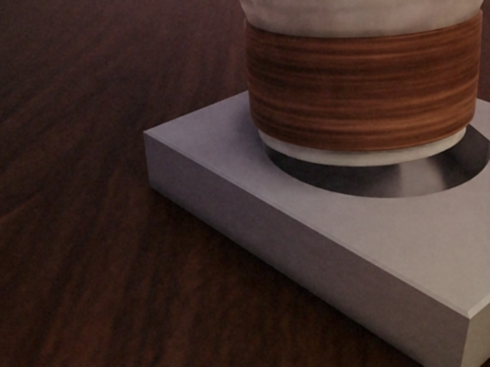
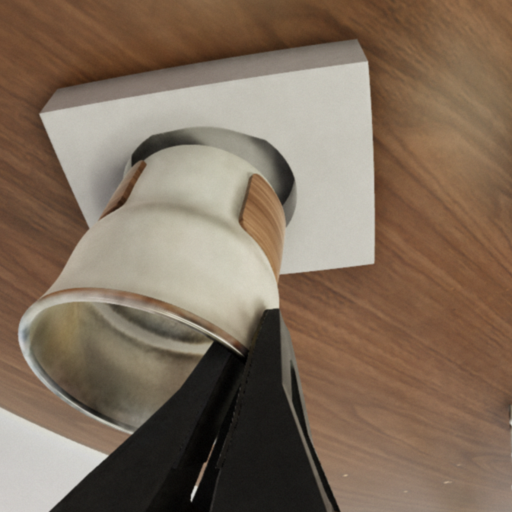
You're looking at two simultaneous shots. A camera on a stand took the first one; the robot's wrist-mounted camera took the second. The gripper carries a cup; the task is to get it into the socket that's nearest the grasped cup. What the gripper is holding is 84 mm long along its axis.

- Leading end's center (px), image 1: (359, 127)
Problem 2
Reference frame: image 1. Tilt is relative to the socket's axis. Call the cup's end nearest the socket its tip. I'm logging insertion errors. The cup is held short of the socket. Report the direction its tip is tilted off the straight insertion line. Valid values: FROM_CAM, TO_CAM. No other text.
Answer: TO_CAM
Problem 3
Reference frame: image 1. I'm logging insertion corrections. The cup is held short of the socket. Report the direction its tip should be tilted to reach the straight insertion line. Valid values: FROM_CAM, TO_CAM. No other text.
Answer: FROM_CAM
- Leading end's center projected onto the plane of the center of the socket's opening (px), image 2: (203, 205)
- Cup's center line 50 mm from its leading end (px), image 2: (169, 302)
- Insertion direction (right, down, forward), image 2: [0.13, -0.55, 0.82]
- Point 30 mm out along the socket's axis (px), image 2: (201, 249)
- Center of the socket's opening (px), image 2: (208, 197)
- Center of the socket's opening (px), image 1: (373, 137)
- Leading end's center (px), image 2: (202, 211)
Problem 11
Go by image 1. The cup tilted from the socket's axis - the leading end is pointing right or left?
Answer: Right
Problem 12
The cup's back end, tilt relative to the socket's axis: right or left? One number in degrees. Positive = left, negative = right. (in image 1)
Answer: +3
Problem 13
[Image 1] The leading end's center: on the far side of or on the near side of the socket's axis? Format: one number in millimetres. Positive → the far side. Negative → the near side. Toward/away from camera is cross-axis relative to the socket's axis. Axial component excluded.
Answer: -1.2
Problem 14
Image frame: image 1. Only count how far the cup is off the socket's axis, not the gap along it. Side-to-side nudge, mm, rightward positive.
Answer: 4.7 mm
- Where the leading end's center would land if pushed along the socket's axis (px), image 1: (358, 138)
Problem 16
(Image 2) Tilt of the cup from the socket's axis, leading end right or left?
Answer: Right
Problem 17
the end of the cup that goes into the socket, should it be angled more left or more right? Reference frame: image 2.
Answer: left
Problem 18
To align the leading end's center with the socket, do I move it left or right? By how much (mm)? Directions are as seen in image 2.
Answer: Right, 1.6 mm
